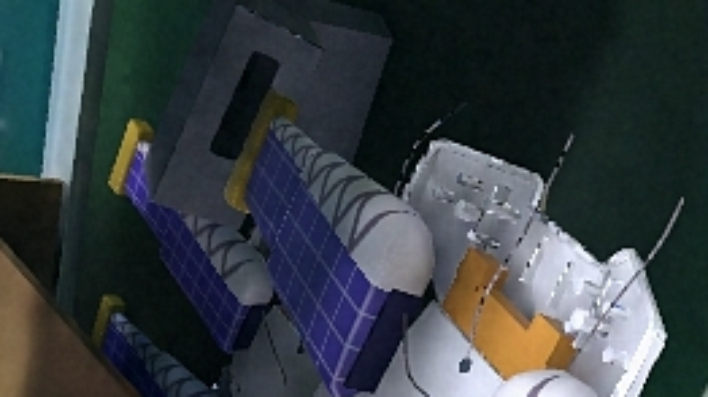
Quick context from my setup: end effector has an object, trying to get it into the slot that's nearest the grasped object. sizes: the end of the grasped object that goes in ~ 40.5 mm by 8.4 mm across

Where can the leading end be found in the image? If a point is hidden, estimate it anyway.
[256, 146]
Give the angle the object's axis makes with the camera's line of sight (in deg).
23°
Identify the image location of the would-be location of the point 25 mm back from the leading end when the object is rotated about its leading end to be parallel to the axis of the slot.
[270, 180]
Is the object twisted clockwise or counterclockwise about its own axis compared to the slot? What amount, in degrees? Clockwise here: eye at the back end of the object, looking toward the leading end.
Clockwise, 1°
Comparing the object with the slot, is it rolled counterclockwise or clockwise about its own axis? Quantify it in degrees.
Clockwise, 1°
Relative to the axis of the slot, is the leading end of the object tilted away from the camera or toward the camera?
Away
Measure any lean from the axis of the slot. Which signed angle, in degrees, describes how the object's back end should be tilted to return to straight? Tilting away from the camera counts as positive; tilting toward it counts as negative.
+3°
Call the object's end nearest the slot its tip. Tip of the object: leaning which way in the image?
Left
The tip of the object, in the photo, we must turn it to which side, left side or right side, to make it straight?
right
